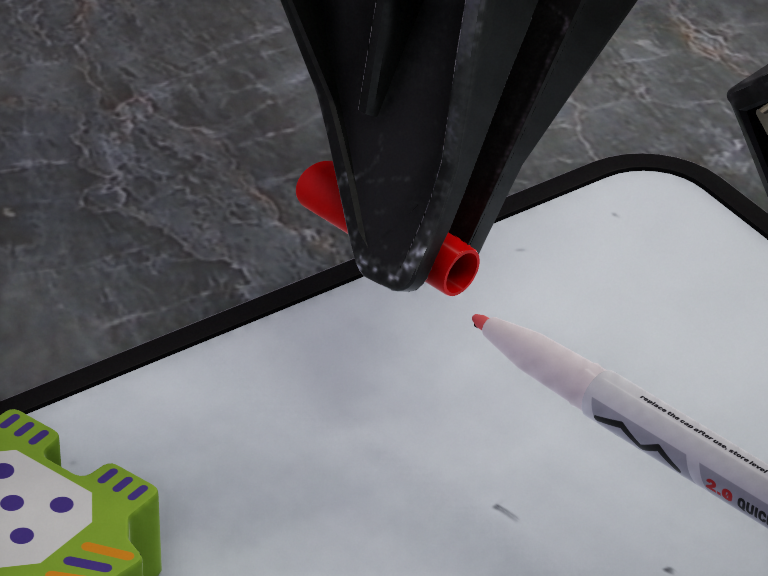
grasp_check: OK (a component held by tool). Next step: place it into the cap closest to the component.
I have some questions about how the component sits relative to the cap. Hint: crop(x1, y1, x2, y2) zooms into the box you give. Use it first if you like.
crop(390, 190, 630, 430)
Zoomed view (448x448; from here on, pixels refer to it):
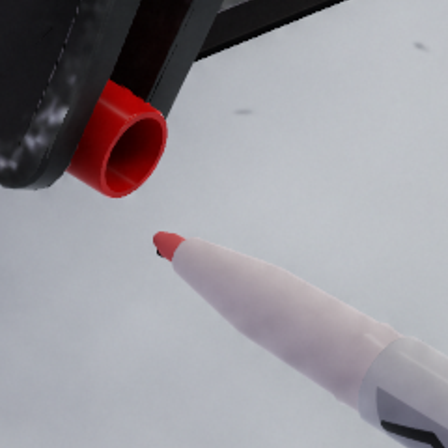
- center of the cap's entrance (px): (134, 155)
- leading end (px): (155, 236)
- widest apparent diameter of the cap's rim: 83 px
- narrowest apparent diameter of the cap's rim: 43 px
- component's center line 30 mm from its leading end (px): (369, 367)
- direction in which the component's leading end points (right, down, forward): [-0.71, -0.44, 0.55]
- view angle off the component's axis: 58.3°
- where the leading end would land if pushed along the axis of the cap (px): (116, 211)

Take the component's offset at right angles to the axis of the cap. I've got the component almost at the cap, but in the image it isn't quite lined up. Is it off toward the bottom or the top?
bottom

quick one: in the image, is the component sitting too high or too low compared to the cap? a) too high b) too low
b

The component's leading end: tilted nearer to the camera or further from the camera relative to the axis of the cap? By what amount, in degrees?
further, 1.0°

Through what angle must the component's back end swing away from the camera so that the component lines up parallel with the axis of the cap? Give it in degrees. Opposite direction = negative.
1.0

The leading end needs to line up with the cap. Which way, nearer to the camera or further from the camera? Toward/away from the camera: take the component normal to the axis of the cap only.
nearer

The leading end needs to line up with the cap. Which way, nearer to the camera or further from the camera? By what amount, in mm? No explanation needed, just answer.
nearer, 3.1 mm

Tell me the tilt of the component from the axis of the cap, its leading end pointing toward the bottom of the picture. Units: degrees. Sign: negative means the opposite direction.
1.0
